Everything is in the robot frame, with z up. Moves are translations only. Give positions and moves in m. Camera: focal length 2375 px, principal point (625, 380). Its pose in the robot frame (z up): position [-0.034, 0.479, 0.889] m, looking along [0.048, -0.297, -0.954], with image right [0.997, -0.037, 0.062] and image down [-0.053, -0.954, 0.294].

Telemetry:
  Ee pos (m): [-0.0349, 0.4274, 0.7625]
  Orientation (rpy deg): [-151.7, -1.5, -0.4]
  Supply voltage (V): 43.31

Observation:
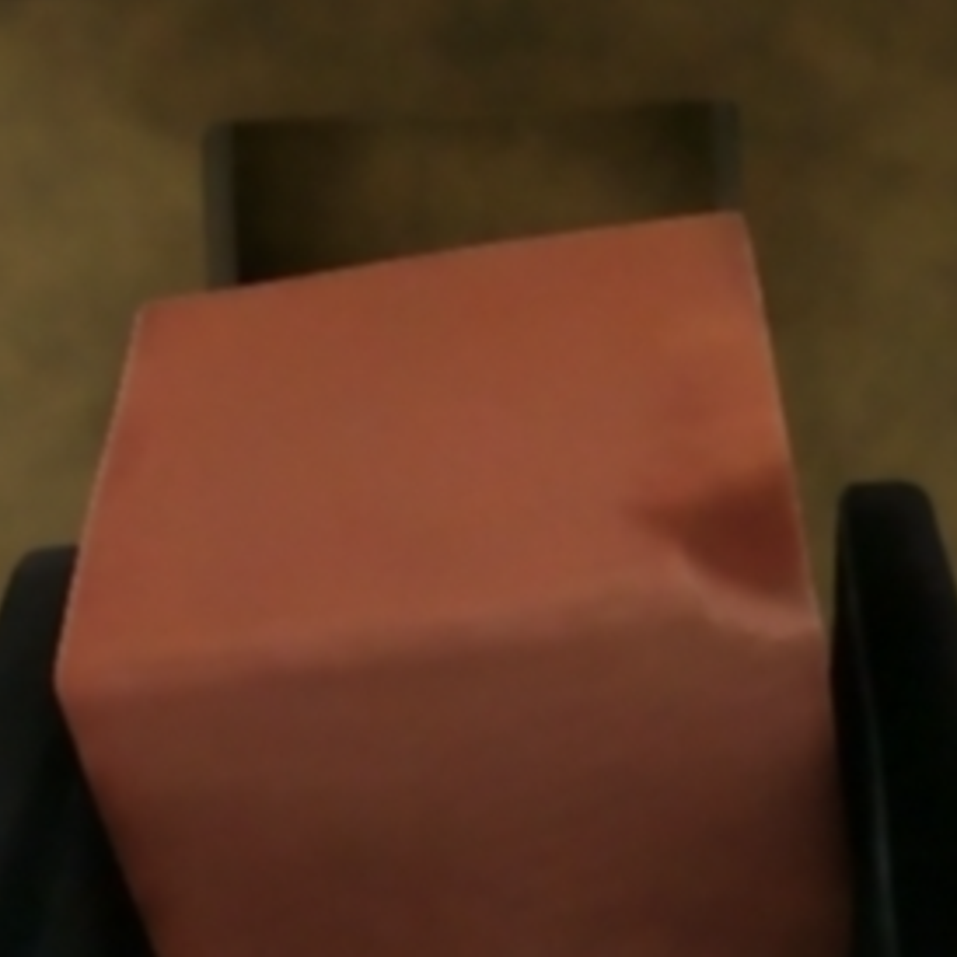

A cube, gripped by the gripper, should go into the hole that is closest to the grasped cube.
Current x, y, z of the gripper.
[-0.0349, 0.4274, 0.7625]
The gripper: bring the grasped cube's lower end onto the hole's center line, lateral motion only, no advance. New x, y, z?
[-0.0350, 0.4276, 0.7625]
